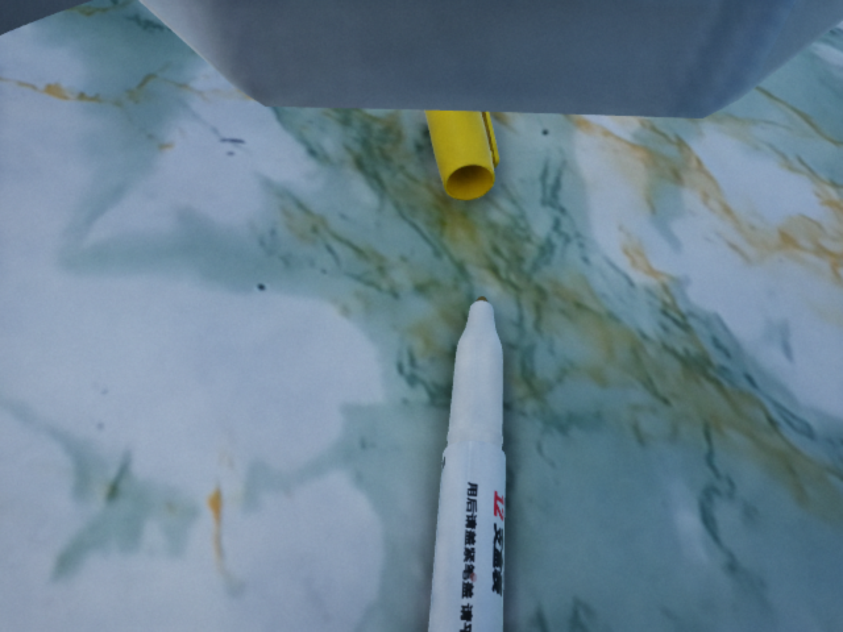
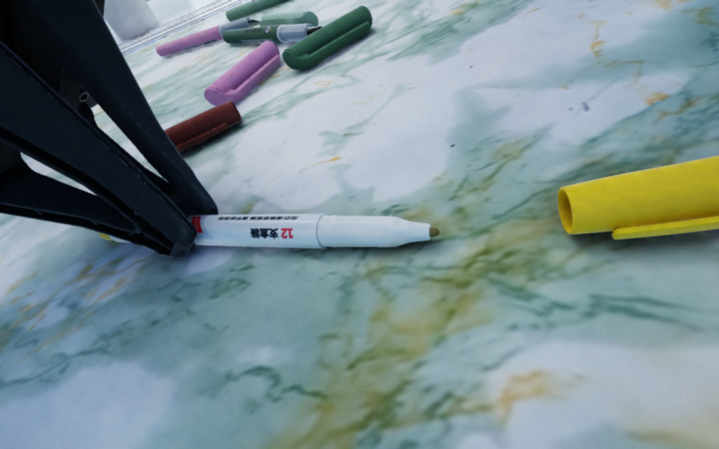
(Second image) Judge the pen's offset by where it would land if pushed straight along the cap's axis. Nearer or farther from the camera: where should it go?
nearer
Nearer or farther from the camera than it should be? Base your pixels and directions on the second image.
farther
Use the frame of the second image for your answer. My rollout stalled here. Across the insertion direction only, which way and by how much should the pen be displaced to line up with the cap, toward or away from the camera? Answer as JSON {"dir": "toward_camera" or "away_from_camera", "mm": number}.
{"dir": "toward_camera", "mm": 3.1}
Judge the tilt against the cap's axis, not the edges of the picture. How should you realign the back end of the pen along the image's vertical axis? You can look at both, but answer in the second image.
Tilt it down
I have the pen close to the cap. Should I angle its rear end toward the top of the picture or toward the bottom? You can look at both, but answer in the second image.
Bottom
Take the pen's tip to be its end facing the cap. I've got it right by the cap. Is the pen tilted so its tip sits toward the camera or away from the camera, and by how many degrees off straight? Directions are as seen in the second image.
Tip toward the camera, 8°
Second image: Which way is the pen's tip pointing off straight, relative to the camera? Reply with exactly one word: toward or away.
toward
